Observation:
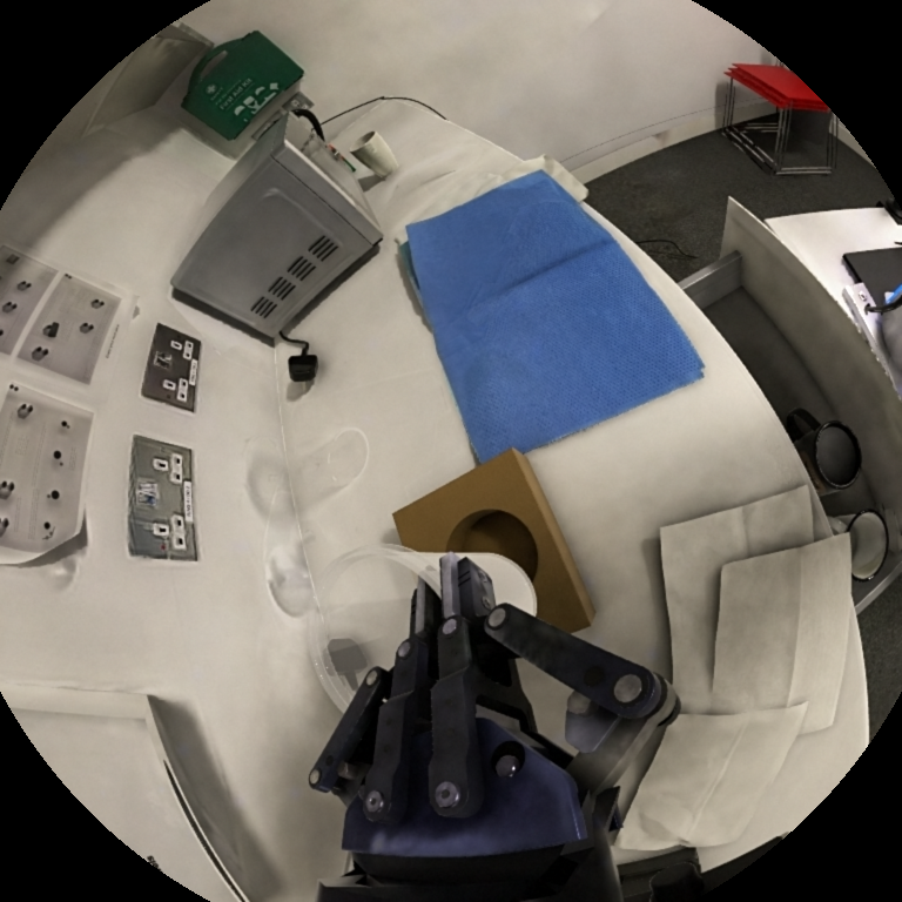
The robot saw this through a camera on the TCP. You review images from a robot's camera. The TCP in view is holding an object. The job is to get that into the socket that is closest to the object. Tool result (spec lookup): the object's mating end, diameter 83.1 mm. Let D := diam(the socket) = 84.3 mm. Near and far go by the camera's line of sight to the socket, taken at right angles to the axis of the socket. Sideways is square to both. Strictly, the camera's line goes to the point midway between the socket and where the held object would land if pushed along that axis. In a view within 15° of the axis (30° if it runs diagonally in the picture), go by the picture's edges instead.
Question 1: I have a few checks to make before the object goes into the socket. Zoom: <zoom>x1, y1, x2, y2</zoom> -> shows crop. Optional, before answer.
<zoom>310, 410, 630, 730</zoom>
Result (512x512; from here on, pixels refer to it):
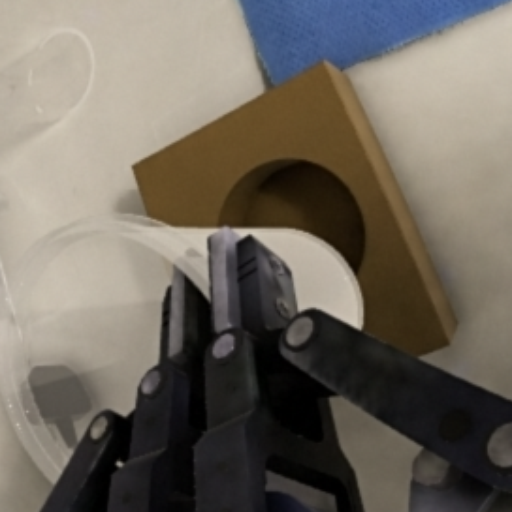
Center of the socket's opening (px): [287, 237]
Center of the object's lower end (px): [282, 309]
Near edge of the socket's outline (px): [360, 210]
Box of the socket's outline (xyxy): [216, 158, 365, 314]
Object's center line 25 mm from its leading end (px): [260, 319]
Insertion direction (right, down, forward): [0.47, 0.21, 0.86]
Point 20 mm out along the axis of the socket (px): [272, 240]
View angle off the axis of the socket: 22.3 deg

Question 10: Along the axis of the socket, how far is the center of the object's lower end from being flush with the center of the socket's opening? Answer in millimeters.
Unclear from this far: probably 6 to 37 mm. A closer look would settle it.
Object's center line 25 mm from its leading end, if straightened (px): [260, 319]
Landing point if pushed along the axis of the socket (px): [303, 299]
